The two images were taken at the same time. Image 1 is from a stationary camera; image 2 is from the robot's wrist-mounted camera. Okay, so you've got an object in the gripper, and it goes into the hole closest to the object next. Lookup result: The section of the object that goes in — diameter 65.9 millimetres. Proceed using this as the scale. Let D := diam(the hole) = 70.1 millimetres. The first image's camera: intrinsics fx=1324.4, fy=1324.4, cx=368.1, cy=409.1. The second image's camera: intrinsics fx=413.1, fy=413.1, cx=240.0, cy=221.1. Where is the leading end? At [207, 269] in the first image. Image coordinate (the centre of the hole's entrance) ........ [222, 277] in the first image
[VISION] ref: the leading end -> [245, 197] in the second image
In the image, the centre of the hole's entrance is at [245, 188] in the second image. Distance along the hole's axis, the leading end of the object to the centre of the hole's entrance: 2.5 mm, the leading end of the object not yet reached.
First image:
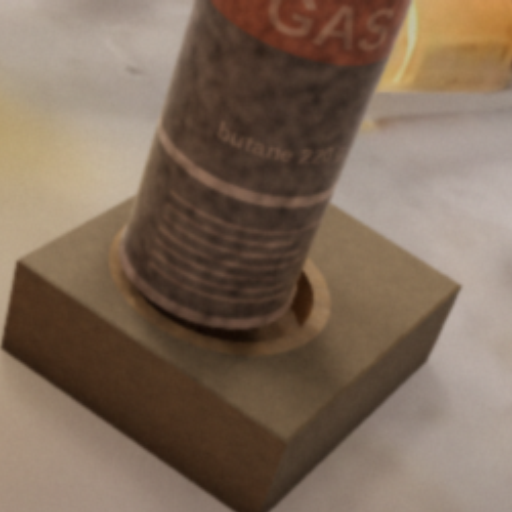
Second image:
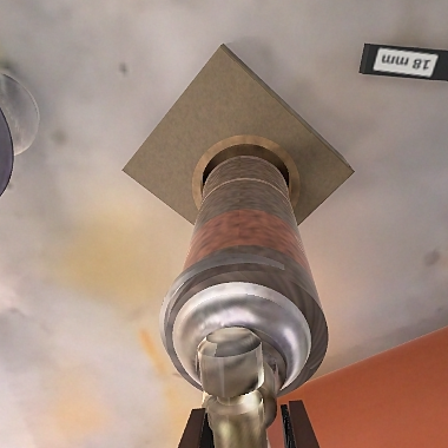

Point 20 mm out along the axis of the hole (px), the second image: [246, 198]
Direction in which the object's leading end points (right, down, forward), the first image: [-0.35, 0.70, 0.63]
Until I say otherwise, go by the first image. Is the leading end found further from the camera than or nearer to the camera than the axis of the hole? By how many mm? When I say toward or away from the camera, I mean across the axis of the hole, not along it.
Nearer, 1.4 mm
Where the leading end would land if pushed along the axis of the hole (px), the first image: [205, 274]
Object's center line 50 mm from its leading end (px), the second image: [245, 222]
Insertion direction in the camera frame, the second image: [0.01, -0.42, 0.91]
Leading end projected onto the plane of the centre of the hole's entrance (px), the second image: [245, 196]
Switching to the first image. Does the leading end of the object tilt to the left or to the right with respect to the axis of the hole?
Left
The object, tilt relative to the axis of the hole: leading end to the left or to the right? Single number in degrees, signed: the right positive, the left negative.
-2.0
